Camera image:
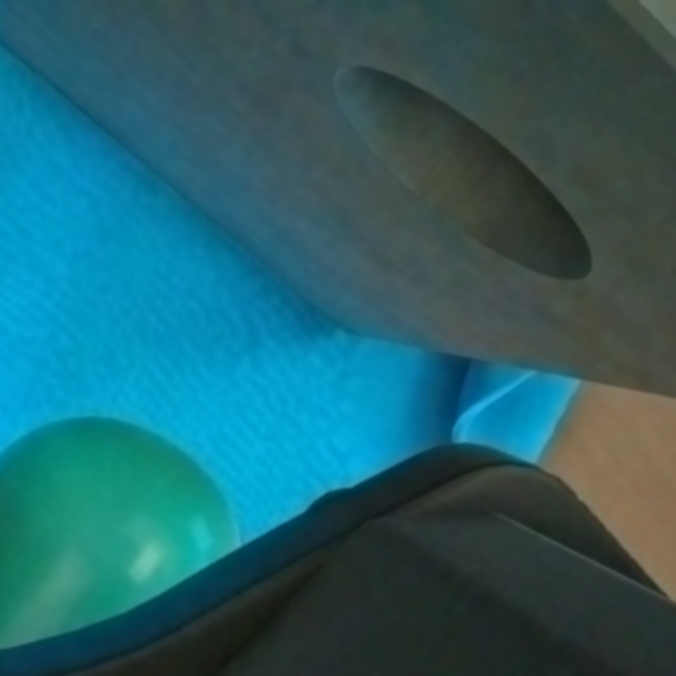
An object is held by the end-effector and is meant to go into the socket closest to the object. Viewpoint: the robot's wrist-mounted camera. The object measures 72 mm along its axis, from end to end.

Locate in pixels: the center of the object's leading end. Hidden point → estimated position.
[199, 464]
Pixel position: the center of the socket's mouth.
[459, 178]
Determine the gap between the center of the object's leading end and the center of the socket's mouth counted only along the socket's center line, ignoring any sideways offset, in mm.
28 mm
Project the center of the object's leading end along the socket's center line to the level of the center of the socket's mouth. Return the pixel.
[434, 158]
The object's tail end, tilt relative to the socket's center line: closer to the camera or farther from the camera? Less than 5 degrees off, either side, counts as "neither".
neither
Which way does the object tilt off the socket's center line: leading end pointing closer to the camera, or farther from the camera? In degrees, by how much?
farther, 4 degrees
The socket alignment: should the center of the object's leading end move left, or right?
right
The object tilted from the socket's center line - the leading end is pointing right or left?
right
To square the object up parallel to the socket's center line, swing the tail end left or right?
right
